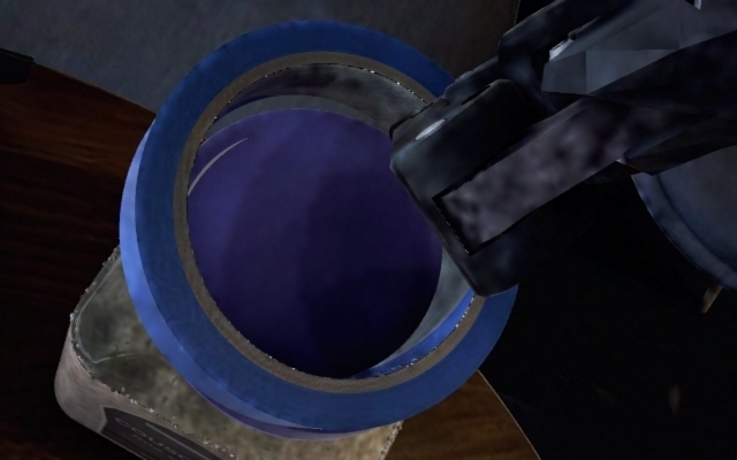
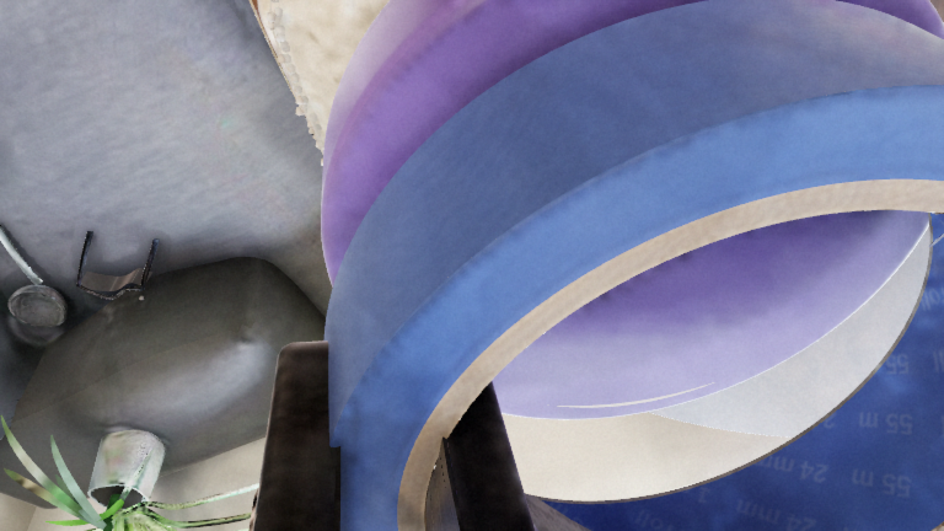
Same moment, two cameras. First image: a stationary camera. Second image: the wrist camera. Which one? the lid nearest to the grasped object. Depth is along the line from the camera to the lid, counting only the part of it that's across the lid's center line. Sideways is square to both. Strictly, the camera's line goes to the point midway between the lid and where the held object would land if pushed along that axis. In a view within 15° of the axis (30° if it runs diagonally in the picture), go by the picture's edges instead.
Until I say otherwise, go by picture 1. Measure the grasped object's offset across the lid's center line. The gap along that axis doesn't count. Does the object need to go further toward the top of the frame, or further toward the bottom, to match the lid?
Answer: Further toward the bottom
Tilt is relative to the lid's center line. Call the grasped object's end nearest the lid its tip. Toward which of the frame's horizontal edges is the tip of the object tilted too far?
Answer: Toward the top edge
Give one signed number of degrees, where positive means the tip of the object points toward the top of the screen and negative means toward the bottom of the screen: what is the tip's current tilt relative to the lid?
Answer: 7.4
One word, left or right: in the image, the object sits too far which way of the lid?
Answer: left
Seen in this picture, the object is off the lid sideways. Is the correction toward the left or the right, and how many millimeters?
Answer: Toward the right, 7.9 mm
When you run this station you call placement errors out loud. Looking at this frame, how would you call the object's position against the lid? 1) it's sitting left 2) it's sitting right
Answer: 1
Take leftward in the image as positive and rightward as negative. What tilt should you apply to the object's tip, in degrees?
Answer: -2.7°
